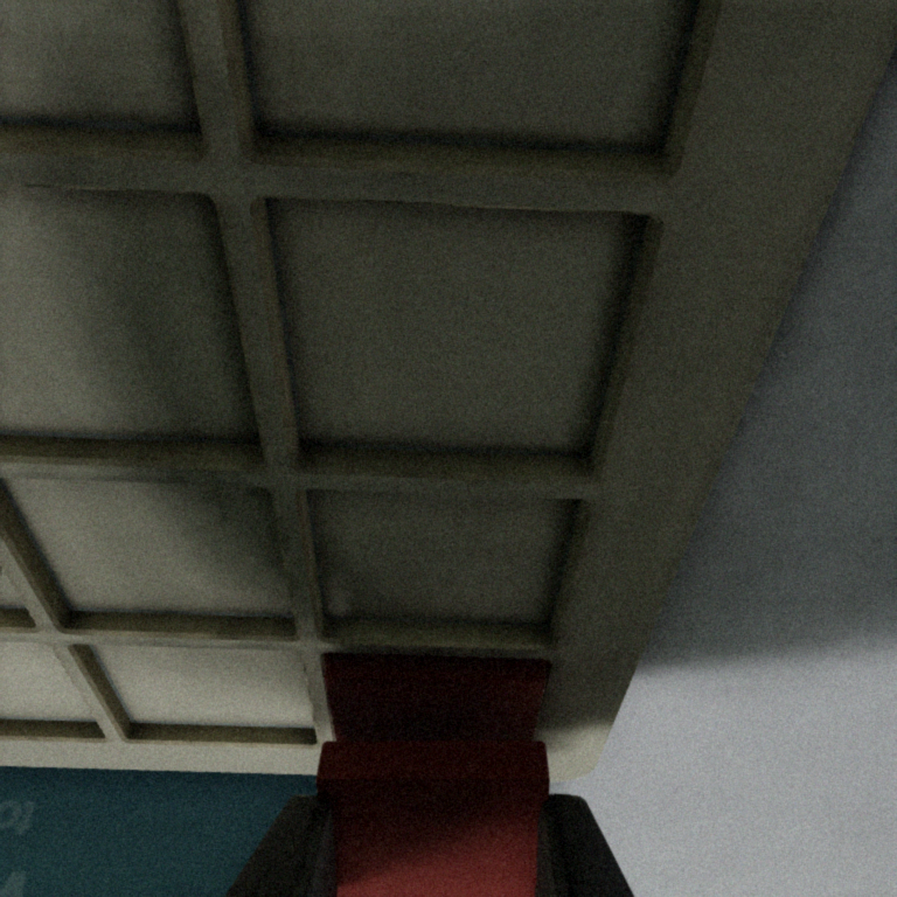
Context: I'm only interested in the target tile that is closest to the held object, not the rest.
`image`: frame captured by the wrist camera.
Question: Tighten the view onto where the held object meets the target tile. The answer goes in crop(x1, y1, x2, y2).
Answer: crop(240, 537, 600, 897)
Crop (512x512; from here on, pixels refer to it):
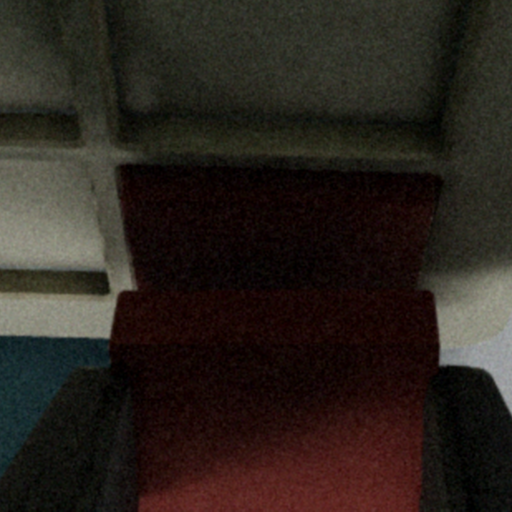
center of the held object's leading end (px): (278, 395)
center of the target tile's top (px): (276, 271)
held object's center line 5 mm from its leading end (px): (277, 449)
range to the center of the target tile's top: 10.9 cm
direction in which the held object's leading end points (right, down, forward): [0.01, -0.48, 0.88]
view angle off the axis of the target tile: 66°
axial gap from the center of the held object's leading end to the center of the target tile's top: 9.1 mm
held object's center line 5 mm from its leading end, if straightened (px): (277, 459)
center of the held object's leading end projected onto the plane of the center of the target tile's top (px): (280, 289)
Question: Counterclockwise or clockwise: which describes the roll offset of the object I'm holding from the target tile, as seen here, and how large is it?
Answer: Counterclockwise, 2°.
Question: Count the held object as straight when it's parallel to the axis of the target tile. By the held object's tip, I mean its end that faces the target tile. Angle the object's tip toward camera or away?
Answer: toward
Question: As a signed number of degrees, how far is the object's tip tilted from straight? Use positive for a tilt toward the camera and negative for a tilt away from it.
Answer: -19°
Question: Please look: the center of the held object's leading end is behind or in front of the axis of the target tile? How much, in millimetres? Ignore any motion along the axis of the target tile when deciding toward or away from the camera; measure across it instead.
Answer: behind, 3.6 mm
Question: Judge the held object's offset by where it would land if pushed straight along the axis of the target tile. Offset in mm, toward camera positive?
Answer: -3.6 mm
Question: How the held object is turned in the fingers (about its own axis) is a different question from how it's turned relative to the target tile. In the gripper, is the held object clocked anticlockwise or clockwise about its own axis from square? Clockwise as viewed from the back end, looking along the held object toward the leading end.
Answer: anticlockwise
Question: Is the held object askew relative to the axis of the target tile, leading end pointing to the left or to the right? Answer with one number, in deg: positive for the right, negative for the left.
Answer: 0
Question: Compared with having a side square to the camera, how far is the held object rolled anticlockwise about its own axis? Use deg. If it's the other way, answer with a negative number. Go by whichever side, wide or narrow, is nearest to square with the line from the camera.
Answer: 2
